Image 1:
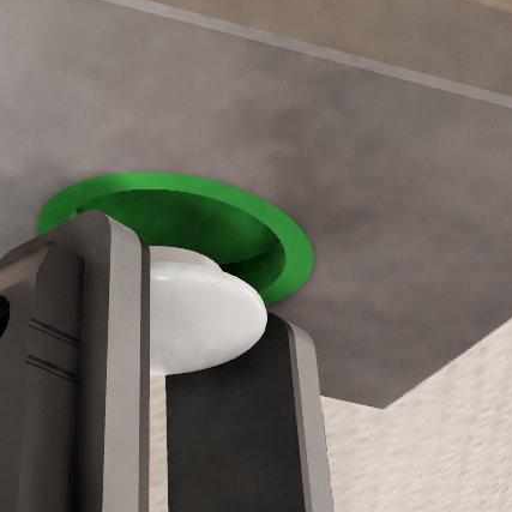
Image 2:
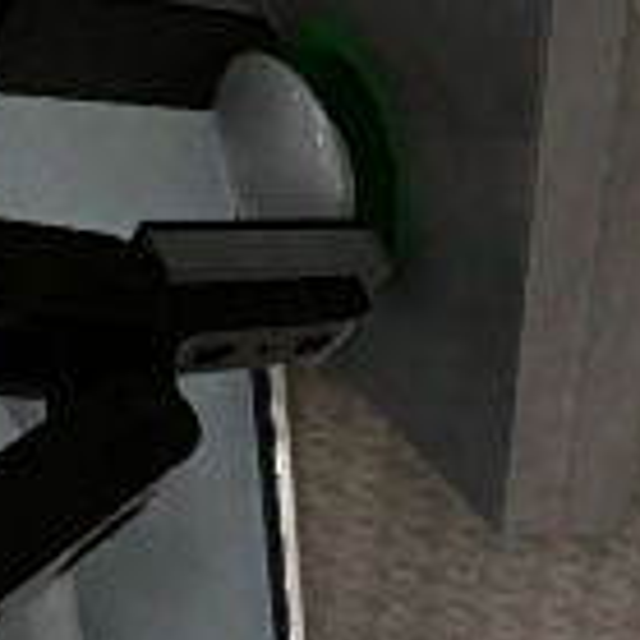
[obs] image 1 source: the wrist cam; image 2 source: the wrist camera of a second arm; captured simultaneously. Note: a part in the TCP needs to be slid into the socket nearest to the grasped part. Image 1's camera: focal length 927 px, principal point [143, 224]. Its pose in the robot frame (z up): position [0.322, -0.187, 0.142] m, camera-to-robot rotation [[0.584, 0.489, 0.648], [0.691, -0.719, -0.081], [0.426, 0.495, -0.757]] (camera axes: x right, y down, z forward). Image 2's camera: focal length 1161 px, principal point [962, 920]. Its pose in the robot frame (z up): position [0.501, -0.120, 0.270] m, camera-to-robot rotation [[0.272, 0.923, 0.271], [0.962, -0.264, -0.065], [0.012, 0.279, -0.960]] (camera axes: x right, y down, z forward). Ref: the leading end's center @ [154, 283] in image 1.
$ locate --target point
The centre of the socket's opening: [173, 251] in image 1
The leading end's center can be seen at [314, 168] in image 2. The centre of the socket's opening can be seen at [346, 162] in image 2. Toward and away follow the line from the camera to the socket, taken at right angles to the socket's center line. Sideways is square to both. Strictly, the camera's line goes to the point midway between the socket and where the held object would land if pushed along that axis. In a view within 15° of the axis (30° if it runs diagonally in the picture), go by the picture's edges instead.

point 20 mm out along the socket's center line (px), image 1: [152, 387]
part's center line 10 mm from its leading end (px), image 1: [155, 349]
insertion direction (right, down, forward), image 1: [0.15, -0.85, 0.51]
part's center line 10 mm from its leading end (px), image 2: [256, 165]
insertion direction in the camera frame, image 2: [0.64, -0.38, 0.67]
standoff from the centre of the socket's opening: 4.4 mm
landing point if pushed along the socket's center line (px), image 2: [341, 169]
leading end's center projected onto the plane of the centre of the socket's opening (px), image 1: [158, 255]
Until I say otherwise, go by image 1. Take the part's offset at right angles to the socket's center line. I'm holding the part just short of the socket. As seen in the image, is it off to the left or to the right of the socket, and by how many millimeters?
To the left, 1.9 mm
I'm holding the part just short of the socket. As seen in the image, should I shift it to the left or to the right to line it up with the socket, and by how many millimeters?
To the right, 1.9 mm
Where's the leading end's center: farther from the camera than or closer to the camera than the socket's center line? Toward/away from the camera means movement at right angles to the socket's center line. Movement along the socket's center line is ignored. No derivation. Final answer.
farther
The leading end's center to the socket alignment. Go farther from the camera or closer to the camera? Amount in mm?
closer, 1.6 mm
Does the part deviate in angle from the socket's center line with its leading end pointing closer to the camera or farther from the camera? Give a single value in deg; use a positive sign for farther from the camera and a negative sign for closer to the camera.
3
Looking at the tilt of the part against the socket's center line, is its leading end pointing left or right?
left
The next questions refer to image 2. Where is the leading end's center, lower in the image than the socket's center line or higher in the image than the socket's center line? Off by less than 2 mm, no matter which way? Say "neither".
neither
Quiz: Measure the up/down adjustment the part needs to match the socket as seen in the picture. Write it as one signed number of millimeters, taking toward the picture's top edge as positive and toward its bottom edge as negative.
+1.1 mm
